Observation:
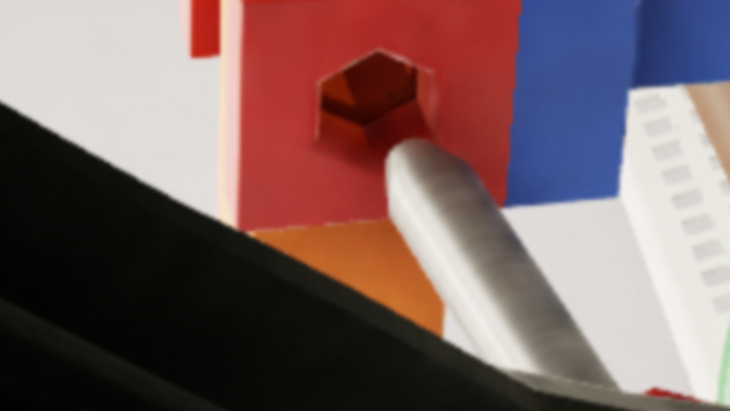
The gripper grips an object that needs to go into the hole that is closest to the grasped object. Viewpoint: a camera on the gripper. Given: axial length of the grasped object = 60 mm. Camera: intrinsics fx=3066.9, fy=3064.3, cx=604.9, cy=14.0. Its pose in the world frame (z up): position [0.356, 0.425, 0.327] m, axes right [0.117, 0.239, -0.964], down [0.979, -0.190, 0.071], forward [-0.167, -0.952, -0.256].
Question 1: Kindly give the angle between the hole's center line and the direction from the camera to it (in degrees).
36.9°
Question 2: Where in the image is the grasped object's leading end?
(408, 156)
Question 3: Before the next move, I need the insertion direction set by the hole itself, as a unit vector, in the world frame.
[-0.69, -0.72, 0.01]
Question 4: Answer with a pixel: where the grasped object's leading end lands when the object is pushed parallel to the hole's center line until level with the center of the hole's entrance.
(399, 131)
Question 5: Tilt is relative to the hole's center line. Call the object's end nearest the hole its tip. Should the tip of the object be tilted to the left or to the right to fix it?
The tip should be tilted to the right.
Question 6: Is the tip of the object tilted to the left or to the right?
The tip is tilted to the left.
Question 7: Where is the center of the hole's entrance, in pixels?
(376, 111)
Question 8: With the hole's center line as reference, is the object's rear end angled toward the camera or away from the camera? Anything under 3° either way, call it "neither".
away
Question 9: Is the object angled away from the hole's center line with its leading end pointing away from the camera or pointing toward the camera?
toward
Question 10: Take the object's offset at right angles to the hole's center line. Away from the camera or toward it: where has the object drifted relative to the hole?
Away from it
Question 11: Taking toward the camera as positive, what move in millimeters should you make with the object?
2.1 mm
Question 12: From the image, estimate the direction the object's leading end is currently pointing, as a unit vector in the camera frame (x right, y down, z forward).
[-0.42, -0.55, 0.72]
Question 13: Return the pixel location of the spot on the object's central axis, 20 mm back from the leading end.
(536, 353)
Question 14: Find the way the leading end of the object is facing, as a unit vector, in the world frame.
[-0.71, -0.68, 0.18]
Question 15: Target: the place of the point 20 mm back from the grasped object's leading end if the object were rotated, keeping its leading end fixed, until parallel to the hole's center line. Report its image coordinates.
(479, 354)
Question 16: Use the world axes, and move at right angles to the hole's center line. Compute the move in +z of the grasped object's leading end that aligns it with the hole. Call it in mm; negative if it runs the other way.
1.6
